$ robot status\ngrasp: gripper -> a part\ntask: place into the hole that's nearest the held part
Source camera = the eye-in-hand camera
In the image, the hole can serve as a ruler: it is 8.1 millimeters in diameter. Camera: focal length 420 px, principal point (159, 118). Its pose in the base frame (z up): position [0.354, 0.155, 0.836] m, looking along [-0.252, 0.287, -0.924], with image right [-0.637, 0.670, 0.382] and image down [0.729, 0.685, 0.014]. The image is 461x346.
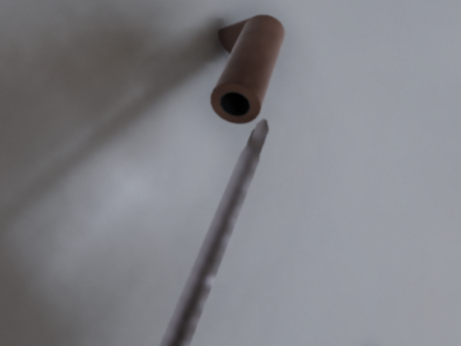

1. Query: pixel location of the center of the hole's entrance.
(234, 104)

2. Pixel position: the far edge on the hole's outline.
(231, 114)

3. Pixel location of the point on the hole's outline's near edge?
(238, 93)

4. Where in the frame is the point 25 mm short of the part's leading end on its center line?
(235, 192)

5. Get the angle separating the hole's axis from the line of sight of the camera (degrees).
41

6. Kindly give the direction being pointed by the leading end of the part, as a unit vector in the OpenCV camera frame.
[0.42, -0.67, 0.61]

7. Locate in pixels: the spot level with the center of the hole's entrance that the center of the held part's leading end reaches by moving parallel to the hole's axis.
(266, 115)

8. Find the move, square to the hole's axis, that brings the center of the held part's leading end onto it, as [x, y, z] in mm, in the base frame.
[2.6, -7.1, -4.7]

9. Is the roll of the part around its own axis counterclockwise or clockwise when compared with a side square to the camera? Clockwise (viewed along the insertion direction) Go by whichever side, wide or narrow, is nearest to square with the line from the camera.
clockwise

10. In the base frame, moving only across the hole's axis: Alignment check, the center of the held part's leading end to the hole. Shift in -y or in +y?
-y

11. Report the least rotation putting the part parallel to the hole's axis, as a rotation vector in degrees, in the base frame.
[0, -6, -1]

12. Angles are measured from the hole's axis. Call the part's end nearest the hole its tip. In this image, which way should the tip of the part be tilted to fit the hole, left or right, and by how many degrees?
Left, 3 degrees

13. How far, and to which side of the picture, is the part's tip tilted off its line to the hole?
3° to the right

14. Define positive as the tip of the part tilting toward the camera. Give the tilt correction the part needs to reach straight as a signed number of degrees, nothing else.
-5

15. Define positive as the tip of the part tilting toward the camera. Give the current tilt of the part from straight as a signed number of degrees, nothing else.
5
